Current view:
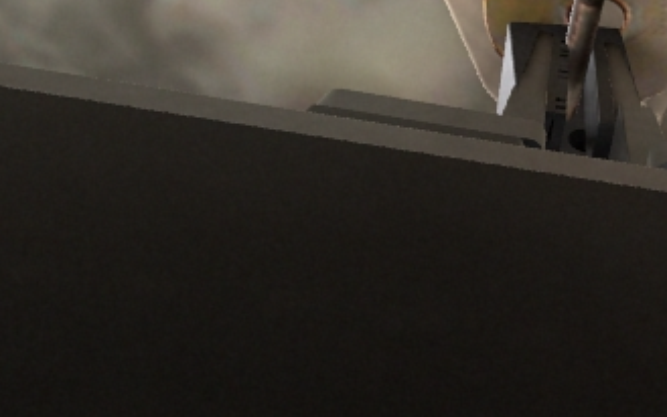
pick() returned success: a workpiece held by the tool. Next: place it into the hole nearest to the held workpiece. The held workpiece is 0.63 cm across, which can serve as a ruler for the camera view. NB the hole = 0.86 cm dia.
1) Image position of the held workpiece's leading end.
x=564, y=110

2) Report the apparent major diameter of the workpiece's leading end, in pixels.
25 px

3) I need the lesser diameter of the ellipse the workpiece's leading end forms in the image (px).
20 px

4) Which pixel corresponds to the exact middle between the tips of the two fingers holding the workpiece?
x=574, y=63

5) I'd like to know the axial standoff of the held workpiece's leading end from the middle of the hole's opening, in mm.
6 mm

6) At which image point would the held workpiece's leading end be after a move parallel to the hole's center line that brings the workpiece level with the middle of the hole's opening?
x=561, y=127

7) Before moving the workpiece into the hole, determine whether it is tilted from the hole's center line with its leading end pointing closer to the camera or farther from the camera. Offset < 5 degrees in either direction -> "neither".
Farther

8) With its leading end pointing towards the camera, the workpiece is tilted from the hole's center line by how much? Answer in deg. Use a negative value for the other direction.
-11.8

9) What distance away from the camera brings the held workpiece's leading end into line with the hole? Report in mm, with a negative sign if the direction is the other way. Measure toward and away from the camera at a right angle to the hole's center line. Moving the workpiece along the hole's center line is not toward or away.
-3

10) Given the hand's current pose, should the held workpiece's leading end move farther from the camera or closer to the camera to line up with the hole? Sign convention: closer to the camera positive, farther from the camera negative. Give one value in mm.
3
